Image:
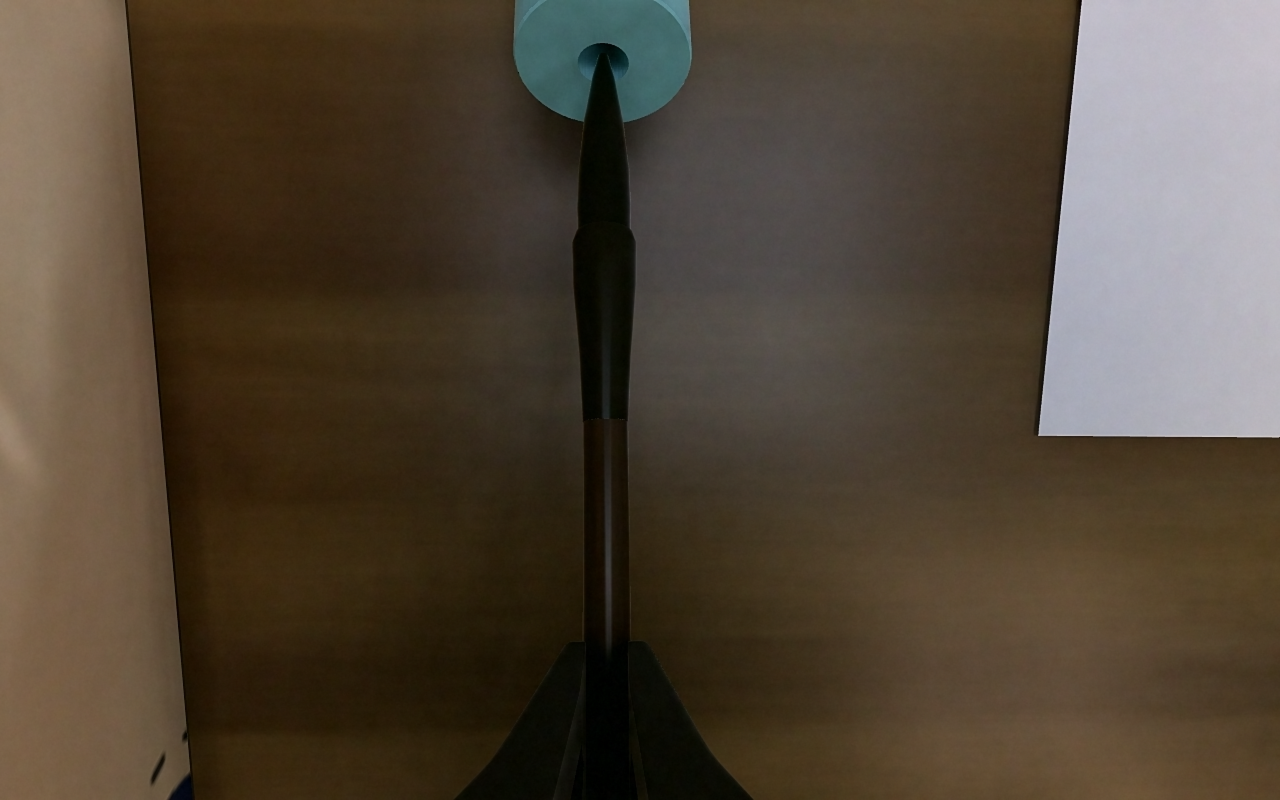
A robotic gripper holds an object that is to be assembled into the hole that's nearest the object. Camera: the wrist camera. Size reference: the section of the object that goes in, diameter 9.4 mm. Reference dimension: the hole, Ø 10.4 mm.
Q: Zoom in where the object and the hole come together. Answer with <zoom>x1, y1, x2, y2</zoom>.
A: <zoom>460, 0, 710, 250</zoom>
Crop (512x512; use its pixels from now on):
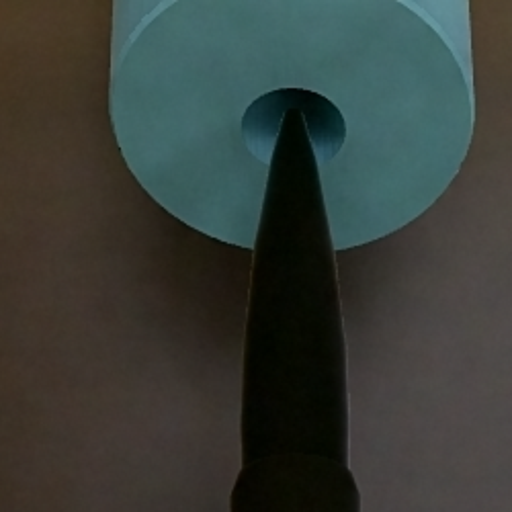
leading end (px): [293, 110]
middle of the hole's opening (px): [293, 130]
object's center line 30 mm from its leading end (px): [295, 398]
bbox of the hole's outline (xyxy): [240, 88, 345, 170]
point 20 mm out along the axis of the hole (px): [294, 302]
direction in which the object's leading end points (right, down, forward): [-0.02, -0.98, 0.19]
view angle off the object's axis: 51°
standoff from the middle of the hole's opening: 0.18 cm
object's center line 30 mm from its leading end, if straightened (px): [295, 382]
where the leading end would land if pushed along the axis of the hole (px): [293, 94]
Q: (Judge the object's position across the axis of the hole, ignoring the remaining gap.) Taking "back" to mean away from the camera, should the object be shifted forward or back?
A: back
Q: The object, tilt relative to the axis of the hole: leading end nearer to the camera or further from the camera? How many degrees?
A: nearer, 5°
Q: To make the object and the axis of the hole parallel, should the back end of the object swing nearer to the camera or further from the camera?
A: nearer
